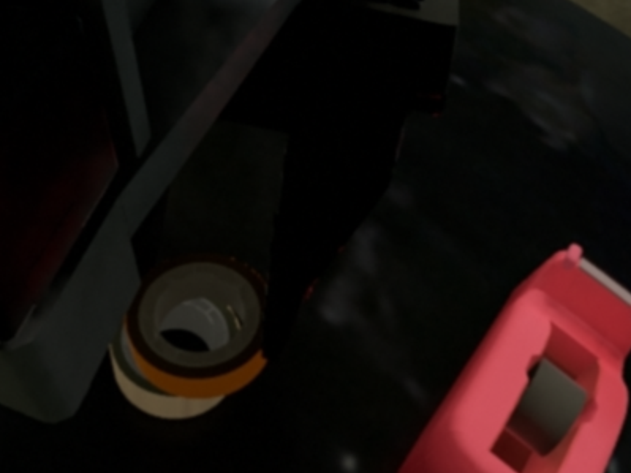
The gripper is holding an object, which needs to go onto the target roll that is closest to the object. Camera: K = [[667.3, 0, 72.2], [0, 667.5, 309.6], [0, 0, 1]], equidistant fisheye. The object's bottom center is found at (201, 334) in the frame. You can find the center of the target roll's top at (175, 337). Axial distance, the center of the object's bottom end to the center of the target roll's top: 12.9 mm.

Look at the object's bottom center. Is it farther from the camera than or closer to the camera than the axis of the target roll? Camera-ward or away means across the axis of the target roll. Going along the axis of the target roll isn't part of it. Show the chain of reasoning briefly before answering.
Bottom at (201, 334), target roll at (175, 337)
Gap along the axis ≈ 12.9 mm
Pushed straight on, it lands at (200, 353)
Its miss has a component of 16.3 px closer to the camera
Scale that way ≈ 2.82 px/mm
Offset = 16.3 / 2.82 = 5.8 mm
Final answer: closer
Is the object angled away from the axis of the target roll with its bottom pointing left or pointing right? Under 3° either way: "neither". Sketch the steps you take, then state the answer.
Bottom at (201, 334)
10 mm back along its center line: (199, 316)
If it were straight, that would be at (202, 317)
The difference has a component of 2.9 px left
At about 3.52 px/mm, that's 2.9 / 3.52 = 0.8 mm
Its top leans asin(0.8 / 10) = 5° that way, so its bottom points right
Final answer: right
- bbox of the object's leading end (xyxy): [130, 275, 273, 399]
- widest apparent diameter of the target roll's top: 132 px
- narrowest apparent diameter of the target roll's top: 115 px
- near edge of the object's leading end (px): (200, 399)
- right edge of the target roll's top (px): (241, 338)
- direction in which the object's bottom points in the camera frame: [0.22, 0.53, 0.82]
